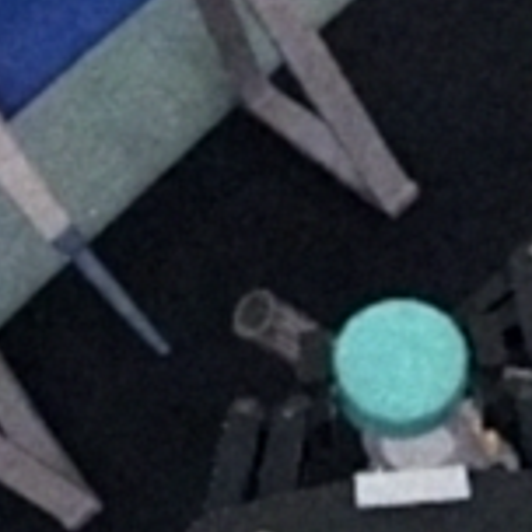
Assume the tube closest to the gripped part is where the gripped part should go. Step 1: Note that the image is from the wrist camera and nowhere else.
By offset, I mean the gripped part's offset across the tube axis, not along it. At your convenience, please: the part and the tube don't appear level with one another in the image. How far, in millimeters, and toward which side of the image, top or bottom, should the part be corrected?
Toward the bottom, 7.1 mm
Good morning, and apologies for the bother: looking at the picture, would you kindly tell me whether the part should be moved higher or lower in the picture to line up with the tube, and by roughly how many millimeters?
Lower, by 7.1 mm
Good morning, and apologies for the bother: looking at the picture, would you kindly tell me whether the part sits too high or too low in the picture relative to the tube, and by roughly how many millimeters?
Too high, by 7.1 mm
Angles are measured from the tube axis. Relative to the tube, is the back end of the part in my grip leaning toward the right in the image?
Yes
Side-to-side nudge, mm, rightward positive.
-2.0 mm
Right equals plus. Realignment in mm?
-2.0 mm
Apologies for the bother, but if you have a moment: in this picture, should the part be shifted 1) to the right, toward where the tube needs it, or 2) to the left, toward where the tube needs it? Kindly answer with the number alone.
2
